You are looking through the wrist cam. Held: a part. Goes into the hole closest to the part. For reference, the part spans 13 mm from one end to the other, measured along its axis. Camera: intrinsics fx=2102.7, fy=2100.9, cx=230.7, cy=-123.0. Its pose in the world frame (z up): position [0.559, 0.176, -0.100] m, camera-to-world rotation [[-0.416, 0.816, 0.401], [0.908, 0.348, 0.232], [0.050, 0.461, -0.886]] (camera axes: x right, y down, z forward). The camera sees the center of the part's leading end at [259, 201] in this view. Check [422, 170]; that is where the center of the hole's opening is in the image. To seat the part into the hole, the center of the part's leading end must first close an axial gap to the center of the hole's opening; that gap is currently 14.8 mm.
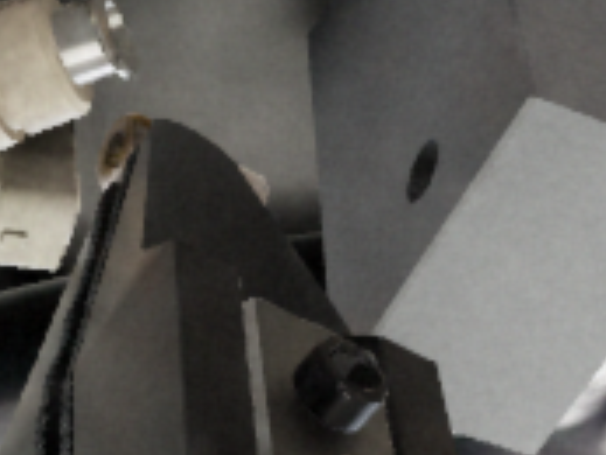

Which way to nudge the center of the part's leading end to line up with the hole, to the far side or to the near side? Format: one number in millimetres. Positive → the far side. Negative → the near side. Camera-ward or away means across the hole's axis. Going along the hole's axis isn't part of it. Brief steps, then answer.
Leading end at [259, 201], hole at [422, 170]
Gap along the axis ≈ 14.8 mm
Pushed straight in, it lands at [422, 257]
Its miss has a component of 26.8 px to the near side
Scale that way ≈ 4.4 px/mm
Offset = 26.8 / 4.4 = 6.1 mm
So: 6.1
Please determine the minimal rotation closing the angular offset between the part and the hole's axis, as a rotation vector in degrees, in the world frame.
[9, 0, 6]
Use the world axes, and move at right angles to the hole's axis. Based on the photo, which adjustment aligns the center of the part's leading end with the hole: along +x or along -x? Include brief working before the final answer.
Move toward the bottom of the picture ≈ -6.8 mm, along [0.85, 0.00, 0.52]
Move to the far side ≈ 6.1 mm, along [0.52, 0.00, -0.85]
x: -6.8 × 0.85 + 6.1 × 0.52 = -2.6 mm
So: -x
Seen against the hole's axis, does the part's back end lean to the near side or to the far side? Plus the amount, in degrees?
near side, 10 degrees
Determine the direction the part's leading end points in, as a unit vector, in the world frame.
[0.10, 0.98, -0.15]
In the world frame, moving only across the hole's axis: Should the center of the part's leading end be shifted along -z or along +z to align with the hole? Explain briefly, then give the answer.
Move toward the bottom of the picture ≈ -6.8 mm, along [0.85, 0.00, 0.52]
Move to the far side ≈ 6.1 mm, along [0.52, 0.00, -0.85]
z: -6.8 × 0.52 + 6.1 × -0.85 = -8.7 mm
So: -z
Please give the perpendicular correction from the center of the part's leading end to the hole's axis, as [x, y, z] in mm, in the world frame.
[-2.7, 0.0, -8.7]
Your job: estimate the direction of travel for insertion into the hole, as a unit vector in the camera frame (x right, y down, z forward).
[0.91, 0.35, 0.23]
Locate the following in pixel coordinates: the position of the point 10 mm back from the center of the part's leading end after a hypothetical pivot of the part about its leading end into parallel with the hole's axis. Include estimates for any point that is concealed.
[145, 161]
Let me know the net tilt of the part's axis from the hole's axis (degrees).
10 degrees
